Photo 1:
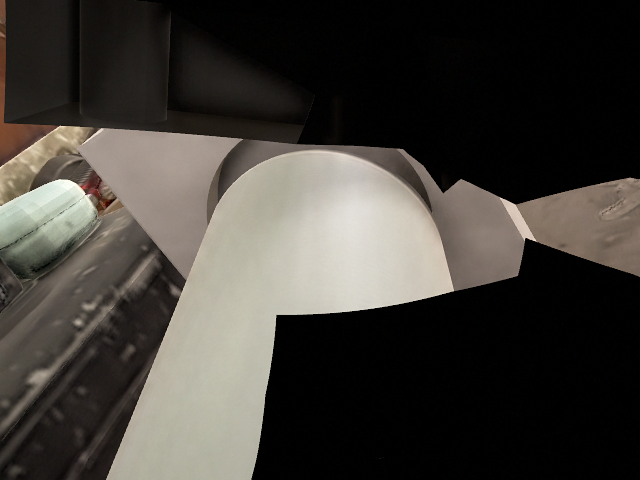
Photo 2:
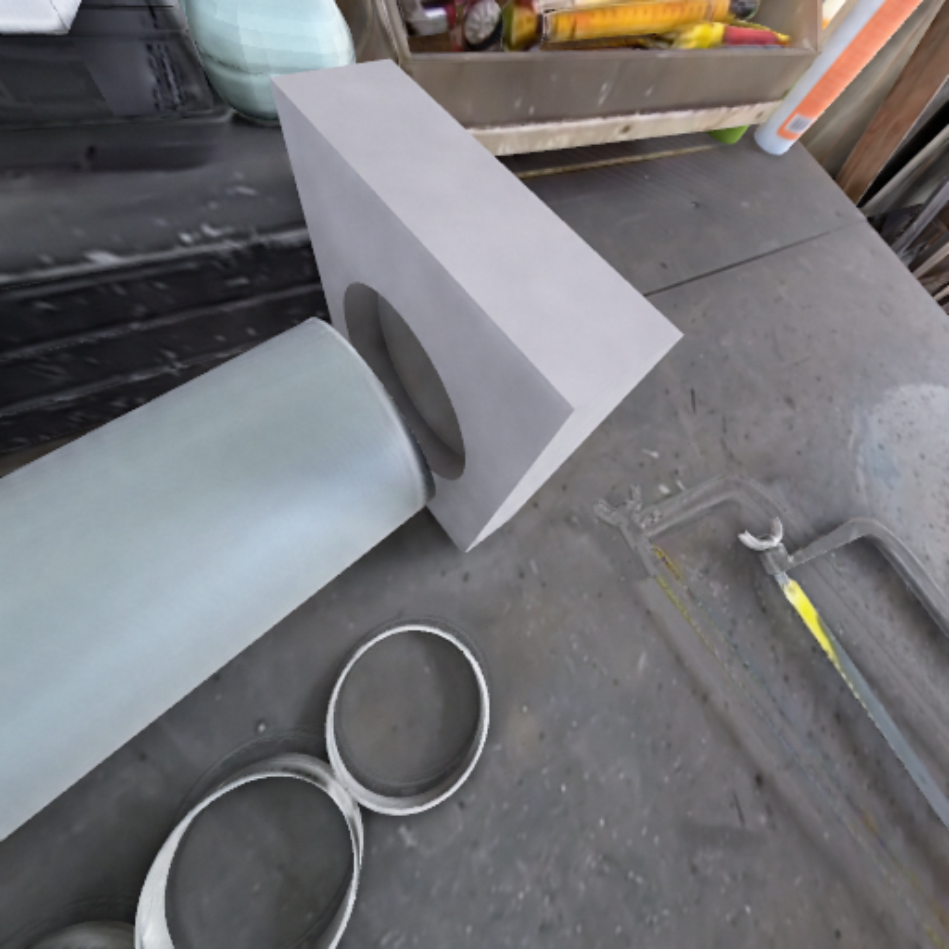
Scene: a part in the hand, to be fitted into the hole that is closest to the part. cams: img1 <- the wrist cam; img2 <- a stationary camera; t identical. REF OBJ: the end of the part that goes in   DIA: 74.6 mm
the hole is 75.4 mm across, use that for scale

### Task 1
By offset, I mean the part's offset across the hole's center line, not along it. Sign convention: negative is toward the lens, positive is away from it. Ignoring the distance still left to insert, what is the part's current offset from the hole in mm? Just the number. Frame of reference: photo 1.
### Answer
4
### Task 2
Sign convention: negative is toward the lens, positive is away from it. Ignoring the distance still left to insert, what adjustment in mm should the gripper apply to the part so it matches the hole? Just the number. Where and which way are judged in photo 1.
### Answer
-4
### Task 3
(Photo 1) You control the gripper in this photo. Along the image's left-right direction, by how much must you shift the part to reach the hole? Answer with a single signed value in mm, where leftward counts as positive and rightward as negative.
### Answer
+4 mm
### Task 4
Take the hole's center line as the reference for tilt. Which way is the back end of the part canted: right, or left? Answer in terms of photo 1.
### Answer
It's canted right.
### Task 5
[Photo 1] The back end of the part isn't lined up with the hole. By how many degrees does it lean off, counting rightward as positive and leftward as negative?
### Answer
+4°
